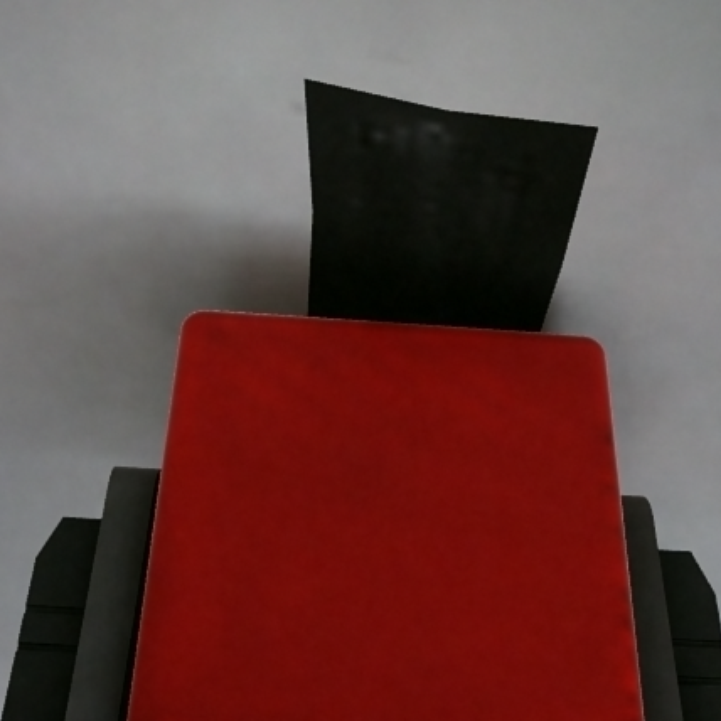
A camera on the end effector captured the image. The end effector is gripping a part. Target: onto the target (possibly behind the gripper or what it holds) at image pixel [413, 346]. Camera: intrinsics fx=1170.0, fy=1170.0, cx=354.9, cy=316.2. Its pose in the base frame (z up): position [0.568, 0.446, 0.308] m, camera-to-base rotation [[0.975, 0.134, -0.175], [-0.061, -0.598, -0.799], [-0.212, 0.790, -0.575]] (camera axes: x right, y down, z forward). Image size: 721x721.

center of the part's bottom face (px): (377, 418)
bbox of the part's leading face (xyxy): [184, 300, 606, 508]
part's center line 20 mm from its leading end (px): (373, 570)
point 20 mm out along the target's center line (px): (382, 482)
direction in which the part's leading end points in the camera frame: [0.03, -0.83, 0.56]
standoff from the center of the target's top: 10.1 mm
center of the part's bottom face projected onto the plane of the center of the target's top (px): (392, 354)
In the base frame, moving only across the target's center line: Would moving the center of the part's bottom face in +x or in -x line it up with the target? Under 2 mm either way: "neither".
+x
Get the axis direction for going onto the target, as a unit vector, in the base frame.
[0.00, 0.00, -1.00]
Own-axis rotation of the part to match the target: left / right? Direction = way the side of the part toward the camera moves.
left
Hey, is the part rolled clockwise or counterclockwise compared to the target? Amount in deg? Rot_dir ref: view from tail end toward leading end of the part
2° clockwise
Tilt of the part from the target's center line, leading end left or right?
left
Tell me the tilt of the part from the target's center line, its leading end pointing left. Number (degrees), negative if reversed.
11
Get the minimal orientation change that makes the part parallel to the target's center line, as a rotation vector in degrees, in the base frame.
[-3, -10, 0]
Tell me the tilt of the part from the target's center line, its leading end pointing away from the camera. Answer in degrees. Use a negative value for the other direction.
-1
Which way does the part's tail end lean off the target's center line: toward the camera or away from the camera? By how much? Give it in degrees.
1° away
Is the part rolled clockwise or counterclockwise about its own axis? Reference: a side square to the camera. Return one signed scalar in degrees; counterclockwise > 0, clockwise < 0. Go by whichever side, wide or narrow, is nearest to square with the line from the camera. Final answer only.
-5
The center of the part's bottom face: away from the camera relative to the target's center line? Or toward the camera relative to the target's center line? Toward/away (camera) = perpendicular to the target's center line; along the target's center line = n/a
away
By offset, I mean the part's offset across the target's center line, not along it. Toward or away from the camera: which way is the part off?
Away from the camera
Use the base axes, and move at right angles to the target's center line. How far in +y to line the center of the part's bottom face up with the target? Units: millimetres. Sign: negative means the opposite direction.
2.4
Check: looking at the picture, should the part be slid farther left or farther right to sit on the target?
Farther right
